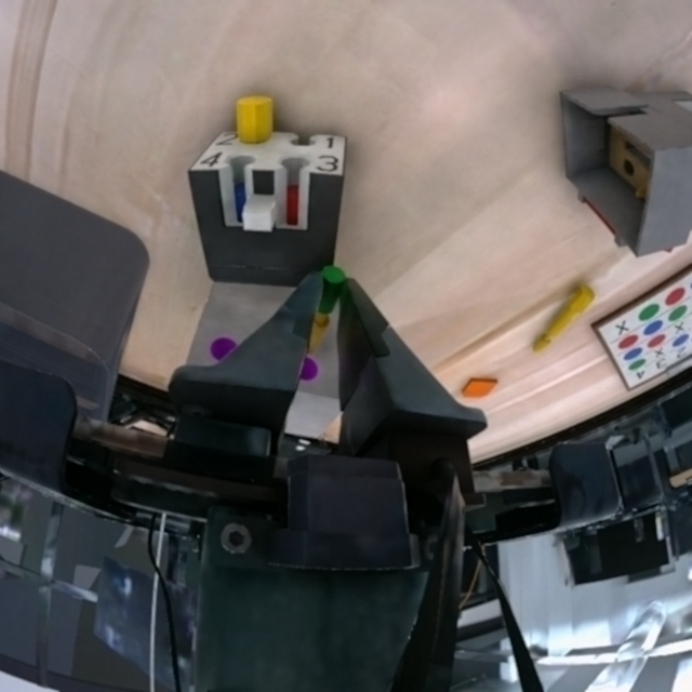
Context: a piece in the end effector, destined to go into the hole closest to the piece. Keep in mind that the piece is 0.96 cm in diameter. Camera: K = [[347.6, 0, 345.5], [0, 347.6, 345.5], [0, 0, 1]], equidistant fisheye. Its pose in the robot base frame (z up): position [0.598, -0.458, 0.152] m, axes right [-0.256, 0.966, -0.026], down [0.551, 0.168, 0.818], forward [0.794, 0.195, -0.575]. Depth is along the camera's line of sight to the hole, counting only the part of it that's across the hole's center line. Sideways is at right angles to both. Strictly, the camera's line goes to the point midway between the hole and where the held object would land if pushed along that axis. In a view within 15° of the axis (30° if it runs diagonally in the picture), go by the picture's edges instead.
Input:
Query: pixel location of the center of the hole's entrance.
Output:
(304, 368)
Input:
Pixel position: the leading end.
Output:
(309, 352)
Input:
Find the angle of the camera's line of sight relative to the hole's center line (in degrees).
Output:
33.2 degrees
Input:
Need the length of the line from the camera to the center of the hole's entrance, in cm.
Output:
17.3 cm
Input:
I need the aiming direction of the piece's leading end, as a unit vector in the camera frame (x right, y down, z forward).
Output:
[-0.25, 0.56, 0.79]
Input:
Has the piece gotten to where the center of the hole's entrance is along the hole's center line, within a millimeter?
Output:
Yes
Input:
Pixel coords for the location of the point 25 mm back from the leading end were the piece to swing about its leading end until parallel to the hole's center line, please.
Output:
(324, 324)
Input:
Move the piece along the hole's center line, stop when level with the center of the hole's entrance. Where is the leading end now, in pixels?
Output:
(308, 353)
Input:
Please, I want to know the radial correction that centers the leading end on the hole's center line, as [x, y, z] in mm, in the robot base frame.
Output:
[-0.1, -1.3, 9.2]
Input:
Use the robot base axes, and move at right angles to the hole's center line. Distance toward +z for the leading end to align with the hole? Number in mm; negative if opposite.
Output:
+9.2
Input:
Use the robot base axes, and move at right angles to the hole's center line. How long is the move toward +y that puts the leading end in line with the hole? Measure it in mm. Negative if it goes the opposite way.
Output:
-1.3
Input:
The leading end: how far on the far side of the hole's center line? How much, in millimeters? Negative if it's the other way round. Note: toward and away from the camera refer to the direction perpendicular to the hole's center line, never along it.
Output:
+9.1
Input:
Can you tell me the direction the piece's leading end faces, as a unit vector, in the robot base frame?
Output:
[1.00, 0.00, 0.02]
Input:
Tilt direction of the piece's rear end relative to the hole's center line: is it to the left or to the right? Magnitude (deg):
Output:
Left, 6.5 degrees
